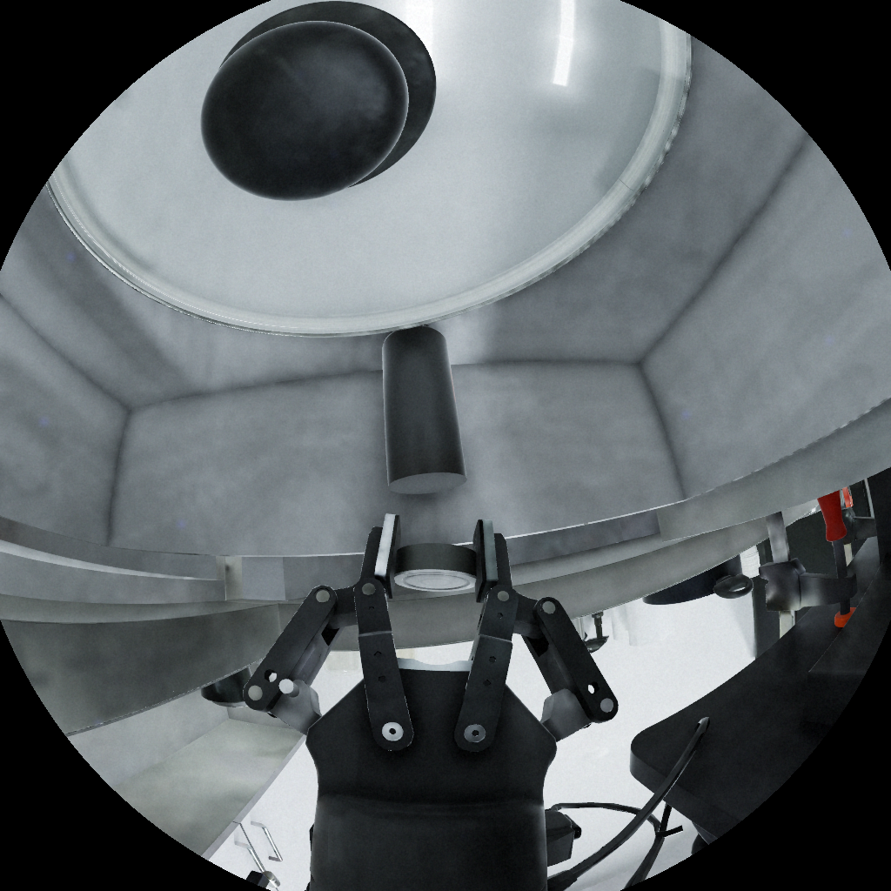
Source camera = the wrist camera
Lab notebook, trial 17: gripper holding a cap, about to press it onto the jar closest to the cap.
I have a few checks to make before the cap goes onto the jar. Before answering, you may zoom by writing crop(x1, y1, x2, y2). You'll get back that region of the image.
crop(350, 430, 540, 620)
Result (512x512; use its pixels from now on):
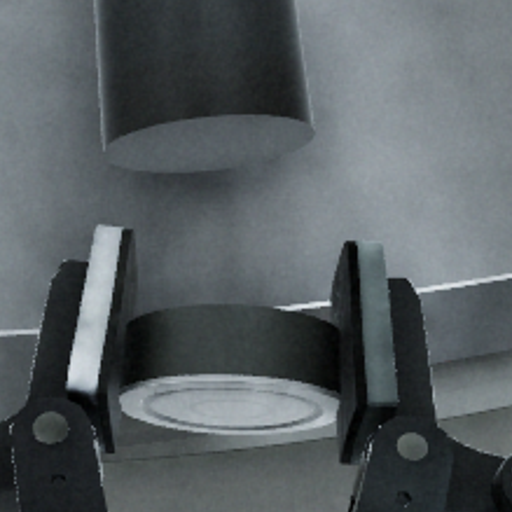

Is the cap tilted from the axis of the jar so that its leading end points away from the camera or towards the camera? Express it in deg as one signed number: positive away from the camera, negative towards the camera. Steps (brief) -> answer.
If it were straight, the cap would be seen about 88° from end-on
It's seen about 72° from end-on
Its rear end leans 88 - 72 = 16° towards the camera, so its leading end points away from the camera
Answer: 16

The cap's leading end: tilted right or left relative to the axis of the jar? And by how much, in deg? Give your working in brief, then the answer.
Leading end at (233, 342)
10 mm back along its center line: (232, 395)
If it were straight, that would be at (240, 396)
The difference has a component of 7.8 px left
At about 5.61 px/mm, that's 7.8 / 5.61 = 1.4 mm
Its rear end leans asin(1.4 / 10) = 8° that way, so its leading end points right
Answer: 8° right

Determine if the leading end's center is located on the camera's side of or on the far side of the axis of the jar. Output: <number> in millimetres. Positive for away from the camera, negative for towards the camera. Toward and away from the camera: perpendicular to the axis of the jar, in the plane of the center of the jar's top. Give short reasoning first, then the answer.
Leading end at (233, 342), jar at (209, 146)
Gap along the axis ≈ 37.2 mm
Pushed straight on, it lands at (211, 146)
Its miss has a component of 0.0 px towards the camera
Scale that way ≈ 1.31 px/mm
Offset = 0.0 / 1.31 = 0.0 mm
Answer: 0.0
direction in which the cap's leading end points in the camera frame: [0.02, -0.80, 0.61]
